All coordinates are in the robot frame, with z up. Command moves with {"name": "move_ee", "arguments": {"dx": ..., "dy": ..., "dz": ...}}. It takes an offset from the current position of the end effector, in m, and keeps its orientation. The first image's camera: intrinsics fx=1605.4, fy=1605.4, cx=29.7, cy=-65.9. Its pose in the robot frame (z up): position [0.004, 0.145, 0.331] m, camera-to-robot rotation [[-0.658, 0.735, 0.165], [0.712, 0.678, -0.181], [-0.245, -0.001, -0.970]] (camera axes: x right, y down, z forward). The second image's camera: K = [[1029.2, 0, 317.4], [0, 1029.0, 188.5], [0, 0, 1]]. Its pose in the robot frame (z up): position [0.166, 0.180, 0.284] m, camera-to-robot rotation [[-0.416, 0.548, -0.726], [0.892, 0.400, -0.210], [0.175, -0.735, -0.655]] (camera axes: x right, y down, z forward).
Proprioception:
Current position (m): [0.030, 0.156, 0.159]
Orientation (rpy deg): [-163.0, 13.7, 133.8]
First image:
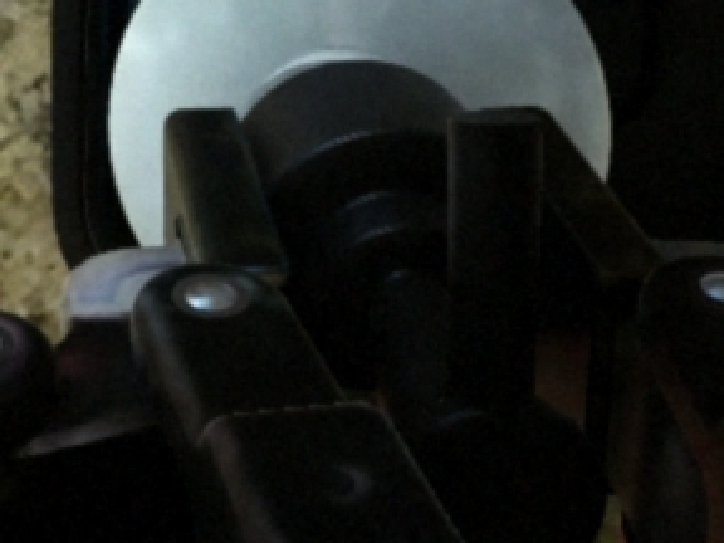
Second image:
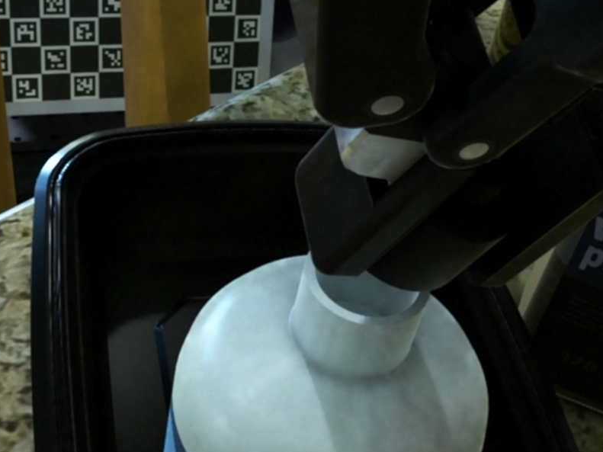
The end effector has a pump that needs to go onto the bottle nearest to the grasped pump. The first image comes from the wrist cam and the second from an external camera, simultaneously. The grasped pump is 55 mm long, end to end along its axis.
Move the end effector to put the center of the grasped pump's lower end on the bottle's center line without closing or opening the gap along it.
{"name": "move_ee", "arguments": {"dx": 0.002, "dy": -0.002, "dz": 0.000}}

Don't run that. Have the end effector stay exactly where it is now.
{"name": "move_ee", "arguments": {"dx": 0.000, "dy": 0.000, "dz": 0.000}}

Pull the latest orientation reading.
[-163.0, 13.7, 133.8]
